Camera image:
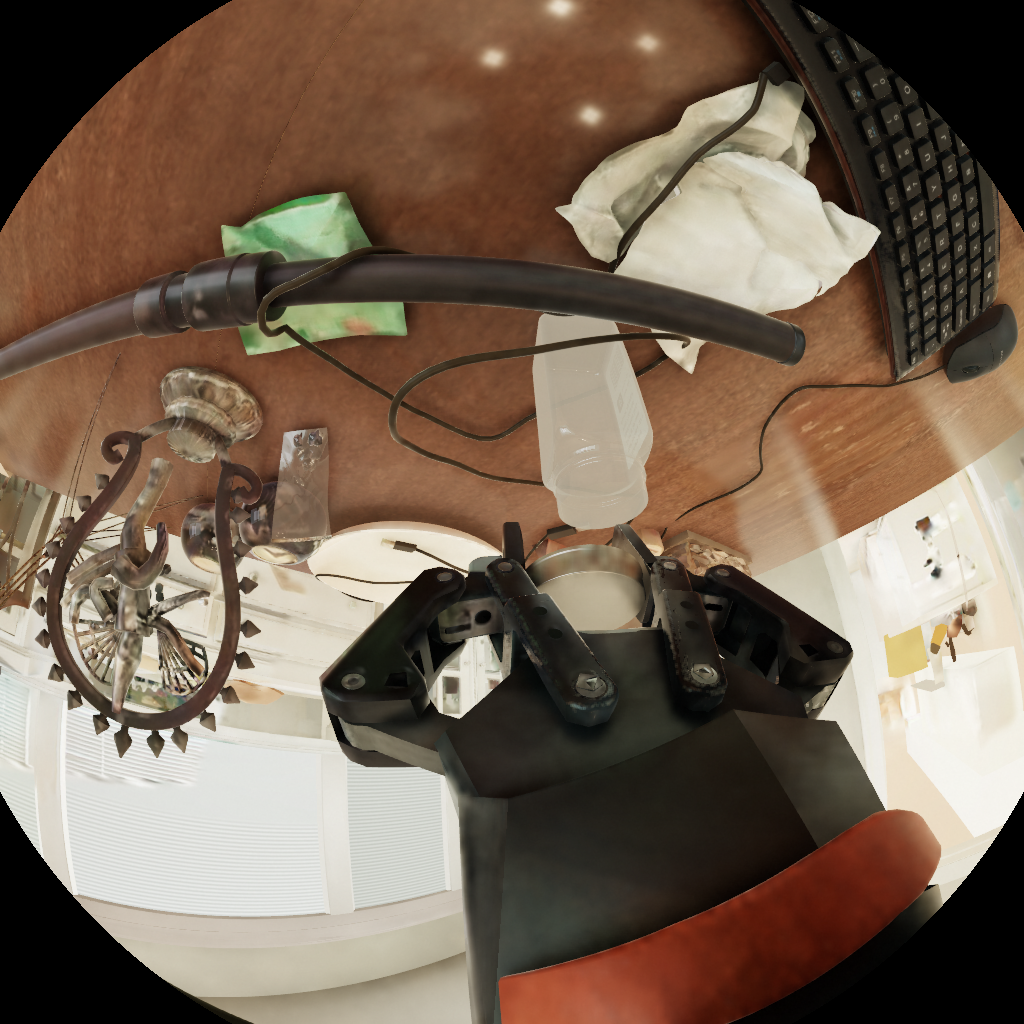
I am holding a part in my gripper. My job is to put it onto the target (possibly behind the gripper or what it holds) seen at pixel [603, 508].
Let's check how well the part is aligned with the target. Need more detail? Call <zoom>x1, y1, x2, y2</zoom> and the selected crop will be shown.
<zoom>430, 410, 740, 720</zoom>
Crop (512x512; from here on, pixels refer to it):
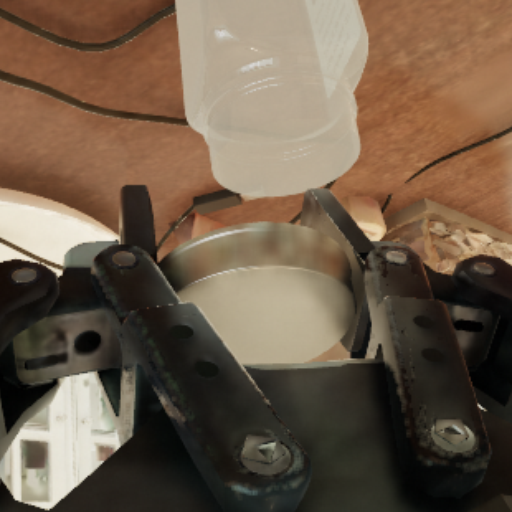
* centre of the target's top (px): (287, 162)
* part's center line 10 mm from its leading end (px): (253, 326)
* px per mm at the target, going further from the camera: 2.0
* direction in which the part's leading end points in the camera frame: [-0.01, -0.70, 0.71]
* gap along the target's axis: 30.6 mm
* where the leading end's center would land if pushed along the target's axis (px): (232, 165)
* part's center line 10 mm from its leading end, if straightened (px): (253, 331)
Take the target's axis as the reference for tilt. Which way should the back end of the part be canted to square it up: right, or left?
It should be canted left.
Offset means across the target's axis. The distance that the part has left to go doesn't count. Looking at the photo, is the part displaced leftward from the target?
Yes
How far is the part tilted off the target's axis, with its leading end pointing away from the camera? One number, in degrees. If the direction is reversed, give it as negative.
15
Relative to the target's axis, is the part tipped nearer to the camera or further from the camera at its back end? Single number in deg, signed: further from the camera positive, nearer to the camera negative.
-15
